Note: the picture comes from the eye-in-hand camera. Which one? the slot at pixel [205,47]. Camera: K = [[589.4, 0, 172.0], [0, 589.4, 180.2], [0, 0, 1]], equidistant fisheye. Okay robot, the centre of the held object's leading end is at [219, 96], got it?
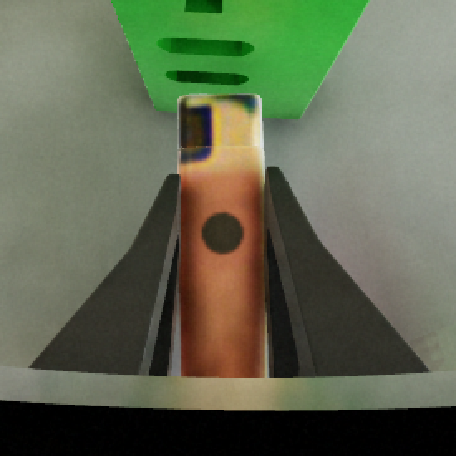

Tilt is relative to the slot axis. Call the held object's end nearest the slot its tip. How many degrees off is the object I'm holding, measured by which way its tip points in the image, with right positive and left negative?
-5°
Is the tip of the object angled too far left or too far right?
Too far left
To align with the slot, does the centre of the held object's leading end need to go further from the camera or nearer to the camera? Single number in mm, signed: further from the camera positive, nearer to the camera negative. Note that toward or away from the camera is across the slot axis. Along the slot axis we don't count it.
-12
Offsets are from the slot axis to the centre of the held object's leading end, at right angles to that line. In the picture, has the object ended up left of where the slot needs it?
No
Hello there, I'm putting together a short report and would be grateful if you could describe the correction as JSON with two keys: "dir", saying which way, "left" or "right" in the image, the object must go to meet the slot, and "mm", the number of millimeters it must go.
{"dir": "left", "mm": 4}
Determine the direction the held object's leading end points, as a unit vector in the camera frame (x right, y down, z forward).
[-0.01, -0.99, 0.11]
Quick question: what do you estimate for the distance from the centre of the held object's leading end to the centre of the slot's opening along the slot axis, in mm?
9 mm
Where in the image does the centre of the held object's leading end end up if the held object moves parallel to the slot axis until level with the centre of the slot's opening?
[221, 63]
